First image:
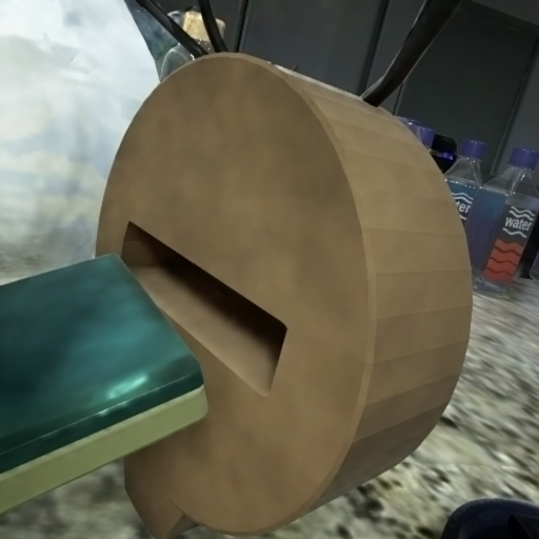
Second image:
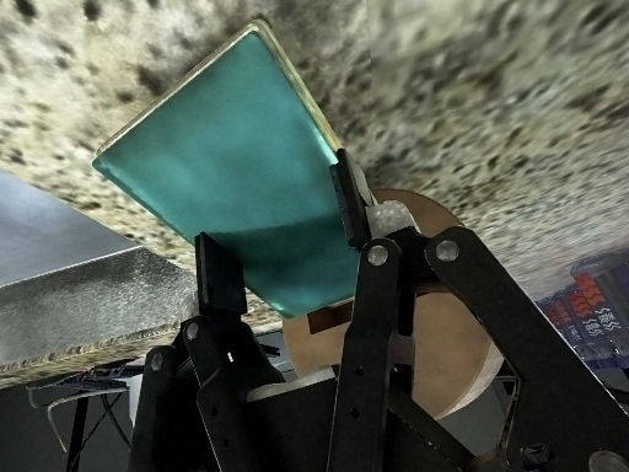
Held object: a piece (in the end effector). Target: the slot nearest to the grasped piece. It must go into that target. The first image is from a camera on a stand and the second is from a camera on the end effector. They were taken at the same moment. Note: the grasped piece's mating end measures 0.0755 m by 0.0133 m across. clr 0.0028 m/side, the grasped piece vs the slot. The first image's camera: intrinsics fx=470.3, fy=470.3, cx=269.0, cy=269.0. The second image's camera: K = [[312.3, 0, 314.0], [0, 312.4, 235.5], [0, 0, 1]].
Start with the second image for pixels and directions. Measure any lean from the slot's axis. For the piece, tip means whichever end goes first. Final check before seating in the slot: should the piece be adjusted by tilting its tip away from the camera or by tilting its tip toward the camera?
It should be adjusted by tilting its tip 2° away from the camera.
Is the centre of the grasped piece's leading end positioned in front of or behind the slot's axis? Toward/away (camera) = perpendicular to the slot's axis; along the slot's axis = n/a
behind
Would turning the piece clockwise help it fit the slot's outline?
Yes.
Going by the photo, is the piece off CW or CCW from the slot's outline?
It's off 3° CCW.
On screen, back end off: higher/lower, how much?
Higher, 24°
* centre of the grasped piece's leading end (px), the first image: (154, 315)
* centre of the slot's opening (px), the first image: (183, 292)
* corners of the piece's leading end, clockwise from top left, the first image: (114, 250), (205, 365), (216, 416), (124, 286)
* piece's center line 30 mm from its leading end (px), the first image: (32, 358)
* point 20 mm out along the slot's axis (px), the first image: (115, 296)
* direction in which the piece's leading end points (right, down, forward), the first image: [0.86, -0.30, 0.41]
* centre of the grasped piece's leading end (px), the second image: (345, 289)
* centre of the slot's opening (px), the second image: (362, 298)
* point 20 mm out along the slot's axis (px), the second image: (341, 294)
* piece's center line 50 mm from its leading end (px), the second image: (290, 231)
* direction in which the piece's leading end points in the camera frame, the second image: [0.54, 0.61, 0.57]
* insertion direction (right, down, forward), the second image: [0.64, 0.25, 0.72]
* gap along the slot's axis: 10 mm
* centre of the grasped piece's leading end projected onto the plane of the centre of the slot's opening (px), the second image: (355, 292)
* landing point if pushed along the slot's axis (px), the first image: (186, 312)
